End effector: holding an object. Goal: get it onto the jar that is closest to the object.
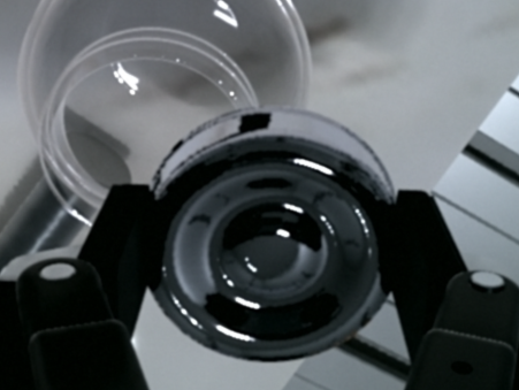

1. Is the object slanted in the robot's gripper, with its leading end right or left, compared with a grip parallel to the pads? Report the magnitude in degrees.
left, 0.7 degrees
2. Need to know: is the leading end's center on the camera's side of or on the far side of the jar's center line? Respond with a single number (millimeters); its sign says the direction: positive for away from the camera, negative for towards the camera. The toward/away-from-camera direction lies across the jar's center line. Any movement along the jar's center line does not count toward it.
6.8
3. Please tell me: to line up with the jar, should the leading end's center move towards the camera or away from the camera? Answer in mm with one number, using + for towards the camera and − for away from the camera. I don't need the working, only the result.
6.8
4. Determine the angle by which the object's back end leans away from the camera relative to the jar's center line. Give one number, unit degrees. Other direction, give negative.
-0.8
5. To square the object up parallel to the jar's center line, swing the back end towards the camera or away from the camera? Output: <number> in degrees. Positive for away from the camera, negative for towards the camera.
0.8
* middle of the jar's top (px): (149, 153)
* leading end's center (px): (271, 222)
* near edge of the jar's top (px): (157, 48)
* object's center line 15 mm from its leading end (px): (272, 260)
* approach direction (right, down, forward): [-0.07, -0.38, 0.92]
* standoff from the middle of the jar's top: 13.4 mm
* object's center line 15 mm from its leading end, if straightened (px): (273, 261)
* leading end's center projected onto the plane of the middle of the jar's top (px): (270, 192)
